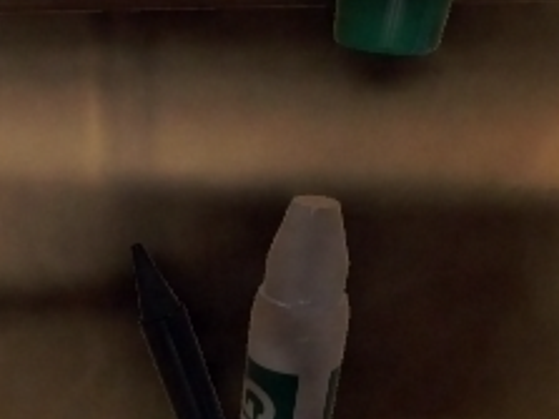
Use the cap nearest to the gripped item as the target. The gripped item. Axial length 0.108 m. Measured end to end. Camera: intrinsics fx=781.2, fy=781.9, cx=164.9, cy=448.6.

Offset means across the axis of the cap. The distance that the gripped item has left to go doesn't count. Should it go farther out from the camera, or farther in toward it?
Farther out from the camera, 7 mm.
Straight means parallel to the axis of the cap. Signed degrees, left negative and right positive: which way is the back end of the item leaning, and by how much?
+2°
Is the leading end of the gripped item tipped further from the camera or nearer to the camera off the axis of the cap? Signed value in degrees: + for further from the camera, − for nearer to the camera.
6
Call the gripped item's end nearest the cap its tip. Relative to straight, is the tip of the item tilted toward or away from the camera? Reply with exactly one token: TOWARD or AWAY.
AWAY
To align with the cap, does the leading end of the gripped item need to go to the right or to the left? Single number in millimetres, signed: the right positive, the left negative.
6
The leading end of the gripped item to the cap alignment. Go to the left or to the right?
right
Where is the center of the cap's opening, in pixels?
[385, 43]
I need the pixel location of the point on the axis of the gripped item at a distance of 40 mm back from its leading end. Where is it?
[286, 406]
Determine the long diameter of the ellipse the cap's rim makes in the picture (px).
94 px
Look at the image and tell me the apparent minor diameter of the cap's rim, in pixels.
18 px
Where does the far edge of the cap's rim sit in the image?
[385, 34]
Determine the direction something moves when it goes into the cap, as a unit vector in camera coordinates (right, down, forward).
[0.05, -0.78, -0.62]
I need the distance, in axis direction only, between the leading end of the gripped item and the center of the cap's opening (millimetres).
24 mm
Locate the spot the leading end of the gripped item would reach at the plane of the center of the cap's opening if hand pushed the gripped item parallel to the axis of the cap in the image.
[342, 47]
